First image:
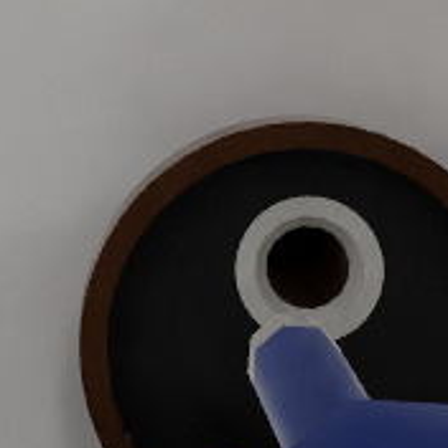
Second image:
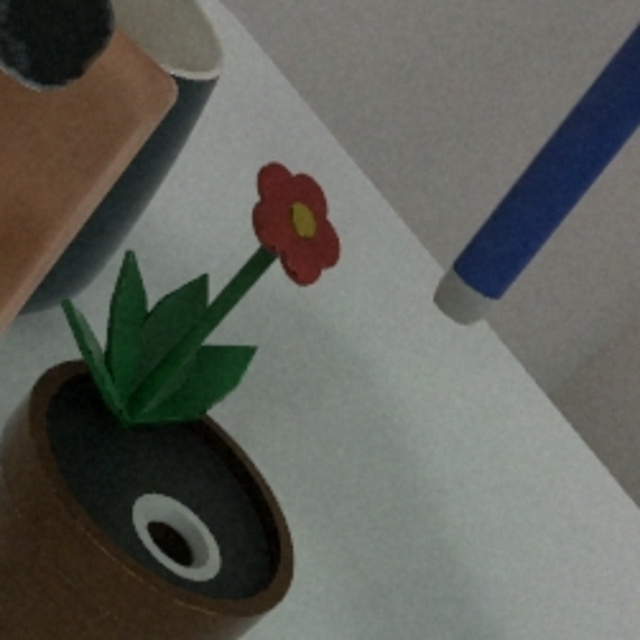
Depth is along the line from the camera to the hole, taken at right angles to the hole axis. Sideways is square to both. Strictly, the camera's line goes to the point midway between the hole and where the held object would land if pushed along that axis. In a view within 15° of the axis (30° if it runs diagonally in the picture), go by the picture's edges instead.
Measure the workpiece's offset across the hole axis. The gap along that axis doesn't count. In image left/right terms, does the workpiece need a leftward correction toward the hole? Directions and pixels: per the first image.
No
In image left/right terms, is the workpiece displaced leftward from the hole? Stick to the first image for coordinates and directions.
Yes
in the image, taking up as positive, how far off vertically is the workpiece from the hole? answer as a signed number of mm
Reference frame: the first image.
+2 mm
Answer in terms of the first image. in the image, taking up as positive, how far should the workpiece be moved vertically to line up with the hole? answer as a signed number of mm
-2 mm
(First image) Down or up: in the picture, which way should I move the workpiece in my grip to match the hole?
down
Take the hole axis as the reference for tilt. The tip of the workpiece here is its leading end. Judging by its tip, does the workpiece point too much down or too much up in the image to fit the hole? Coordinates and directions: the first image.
up
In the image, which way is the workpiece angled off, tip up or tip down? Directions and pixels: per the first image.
Tip up
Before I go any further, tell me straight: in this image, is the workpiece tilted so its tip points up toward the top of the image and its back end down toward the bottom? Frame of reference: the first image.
Yes
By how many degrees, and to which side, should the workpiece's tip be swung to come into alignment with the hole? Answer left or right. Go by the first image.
3.7 degrees, right
